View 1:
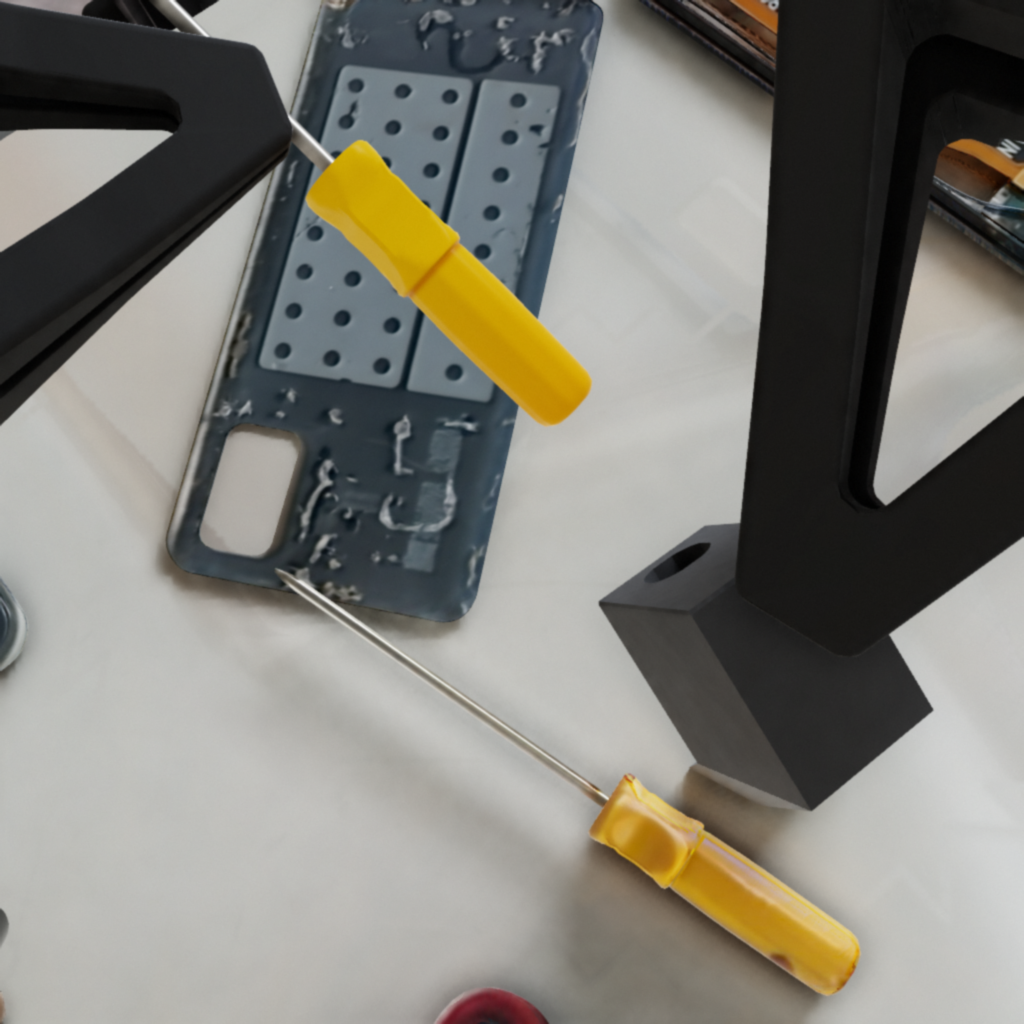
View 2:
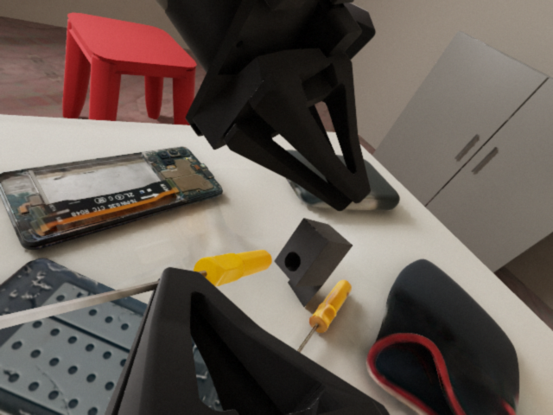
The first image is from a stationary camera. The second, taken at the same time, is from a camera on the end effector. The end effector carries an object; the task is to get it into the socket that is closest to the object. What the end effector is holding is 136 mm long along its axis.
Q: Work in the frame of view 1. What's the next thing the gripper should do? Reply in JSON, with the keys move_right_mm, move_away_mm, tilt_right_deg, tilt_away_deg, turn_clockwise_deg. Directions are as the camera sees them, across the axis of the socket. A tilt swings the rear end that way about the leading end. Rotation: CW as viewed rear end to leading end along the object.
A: {"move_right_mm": 1.2, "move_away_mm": 2.6, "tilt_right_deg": 14, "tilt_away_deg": 6, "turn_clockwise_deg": 0}
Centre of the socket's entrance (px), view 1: (676, 562)
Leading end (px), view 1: (573, 407)
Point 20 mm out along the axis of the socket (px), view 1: (613, 459)
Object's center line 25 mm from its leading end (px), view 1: (459, 295)
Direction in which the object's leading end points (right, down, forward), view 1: [0.71, 0.68, 0.19]
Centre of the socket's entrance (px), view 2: (292, 261)
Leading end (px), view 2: (264, 259)
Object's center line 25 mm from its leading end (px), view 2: (240, 265)
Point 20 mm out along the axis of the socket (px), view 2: (272, 260)
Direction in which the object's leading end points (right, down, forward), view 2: [0.45, 0.04, 0.89]
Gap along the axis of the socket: 30.7 mm
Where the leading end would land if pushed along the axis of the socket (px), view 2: (296, 261)
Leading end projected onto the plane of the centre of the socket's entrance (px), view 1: (672, 569)
